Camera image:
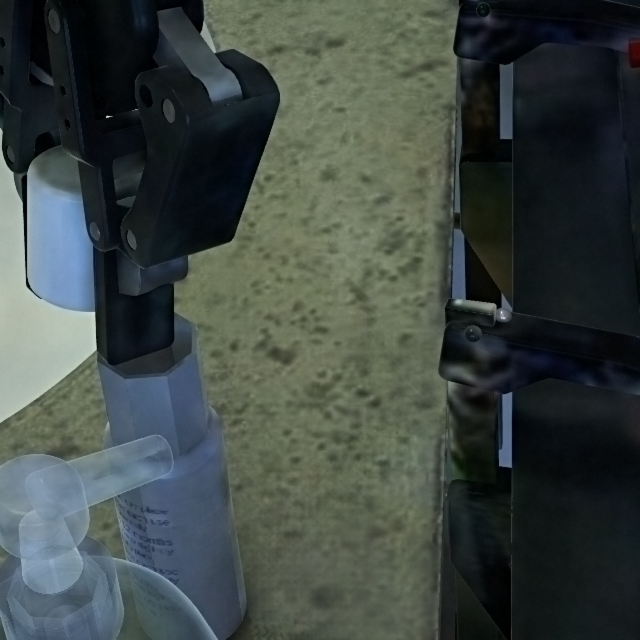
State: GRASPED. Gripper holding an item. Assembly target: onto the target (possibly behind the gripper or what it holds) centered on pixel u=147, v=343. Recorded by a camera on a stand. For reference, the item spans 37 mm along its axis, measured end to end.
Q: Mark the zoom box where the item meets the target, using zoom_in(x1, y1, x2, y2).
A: zoom_in(0, 170, 280, 450)
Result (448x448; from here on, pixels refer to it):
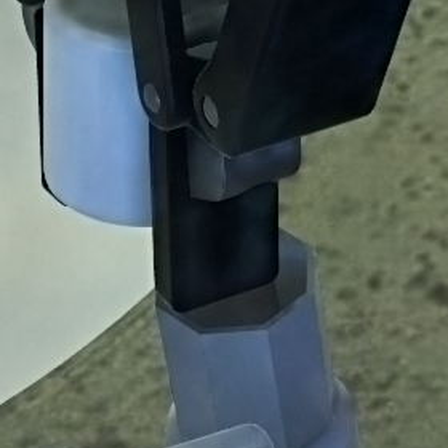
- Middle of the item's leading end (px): [143, 180]
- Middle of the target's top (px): [235, 276]
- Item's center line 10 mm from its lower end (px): [143, 130]
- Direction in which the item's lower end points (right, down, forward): [-0.06, 0.85, 0.52]
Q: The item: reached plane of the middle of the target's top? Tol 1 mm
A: No
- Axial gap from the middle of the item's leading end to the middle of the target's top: 15.7 mm
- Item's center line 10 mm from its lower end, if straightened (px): [135, 136]
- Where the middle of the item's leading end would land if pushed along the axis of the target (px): [156, 245]
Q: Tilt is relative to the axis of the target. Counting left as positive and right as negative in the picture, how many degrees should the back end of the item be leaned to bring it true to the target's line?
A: 9°
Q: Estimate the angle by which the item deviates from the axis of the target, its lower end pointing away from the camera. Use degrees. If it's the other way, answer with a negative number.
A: -10
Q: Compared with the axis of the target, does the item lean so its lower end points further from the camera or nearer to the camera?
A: Nearer
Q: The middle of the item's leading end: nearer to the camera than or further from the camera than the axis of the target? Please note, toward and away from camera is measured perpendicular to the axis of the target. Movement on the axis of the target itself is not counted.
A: Further
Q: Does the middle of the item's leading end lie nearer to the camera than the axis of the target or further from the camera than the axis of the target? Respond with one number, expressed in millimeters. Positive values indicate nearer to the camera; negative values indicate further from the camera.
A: -11.8
